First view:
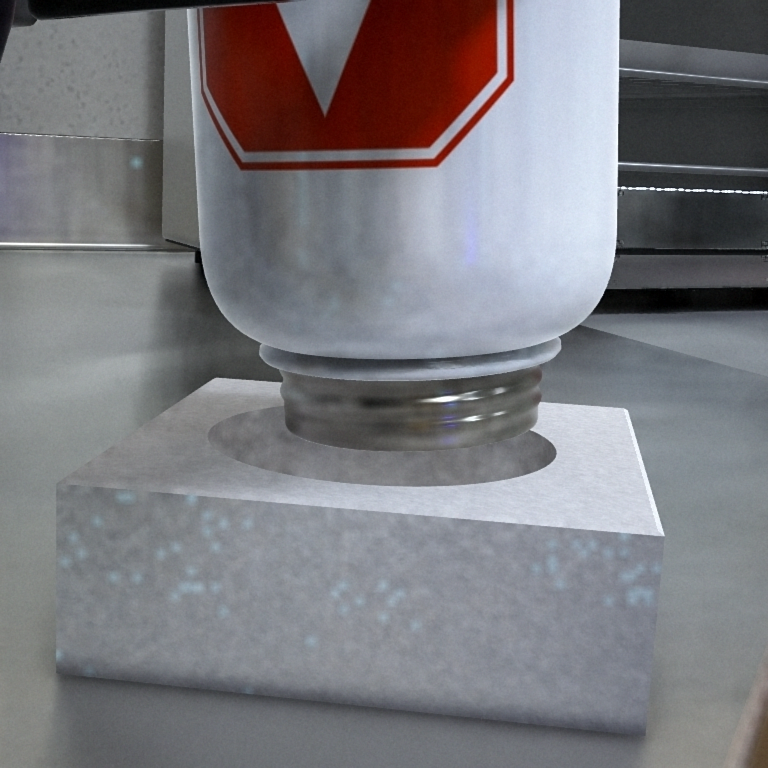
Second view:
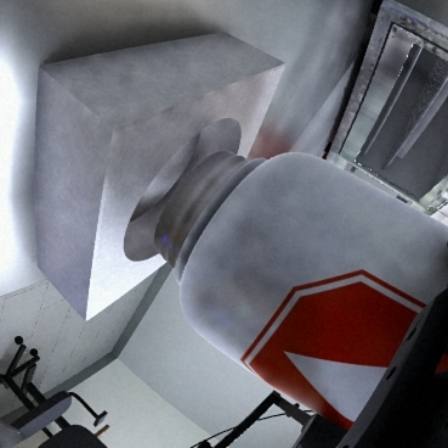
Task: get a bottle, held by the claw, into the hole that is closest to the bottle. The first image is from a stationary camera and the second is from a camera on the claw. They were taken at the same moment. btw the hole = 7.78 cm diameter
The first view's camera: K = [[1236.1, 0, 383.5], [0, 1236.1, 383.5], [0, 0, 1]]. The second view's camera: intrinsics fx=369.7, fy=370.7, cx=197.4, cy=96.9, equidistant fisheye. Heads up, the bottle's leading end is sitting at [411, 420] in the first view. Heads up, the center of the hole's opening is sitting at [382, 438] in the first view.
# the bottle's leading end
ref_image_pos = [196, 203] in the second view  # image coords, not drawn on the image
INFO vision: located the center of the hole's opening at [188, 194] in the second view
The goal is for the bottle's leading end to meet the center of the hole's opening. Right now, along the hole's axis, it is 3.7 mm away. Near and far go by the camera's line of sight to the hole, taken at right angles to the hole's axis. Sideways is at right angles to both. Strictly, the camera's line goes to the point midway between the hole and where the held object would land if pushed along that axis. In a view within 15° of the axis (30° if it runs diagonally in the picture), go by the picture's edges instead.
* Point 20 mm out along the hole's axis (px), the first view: [386, 351]
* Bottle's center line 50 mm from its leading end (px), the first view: [406, 198]
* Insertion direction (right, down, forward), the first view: [-0.05, 0.98, 0.19]
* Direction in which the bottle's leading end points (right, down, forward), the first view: [0.03, 0.98, 0.20]
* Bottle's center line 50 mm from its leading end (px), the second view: [289, 264]
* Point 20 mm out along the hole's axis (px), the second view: [223, 220]
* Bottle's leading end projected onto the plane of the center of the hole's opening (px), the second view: [190, 199]
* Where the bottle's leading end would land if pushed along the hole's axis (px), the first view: [410, 436]
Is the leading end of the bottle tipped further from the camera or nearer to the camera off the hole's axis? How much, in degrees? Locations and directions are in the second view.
Further, 3.7 deg
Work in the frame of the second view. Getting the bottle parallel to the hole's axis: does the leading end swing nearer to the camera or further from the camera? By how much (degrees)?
Nearer, 3.7 deg
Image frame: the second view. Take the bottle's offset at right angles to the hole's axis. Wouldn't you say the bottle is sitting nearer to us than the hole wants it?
No
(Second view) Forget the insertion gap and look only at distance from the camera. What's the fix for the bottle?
Move it toward the camera.
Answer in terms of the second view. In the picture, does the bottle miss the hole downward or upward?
It misses downward in the picture.
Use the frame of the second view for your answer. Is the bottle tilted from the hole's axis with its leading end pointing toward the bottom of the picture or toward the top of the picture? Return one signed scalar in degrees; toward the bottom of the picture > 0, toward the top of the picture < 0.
2.3
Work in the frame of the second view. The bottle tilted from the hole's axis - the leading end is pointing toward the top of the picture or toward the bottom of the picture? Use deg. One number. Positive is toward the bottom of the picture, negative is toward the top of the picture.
2.3
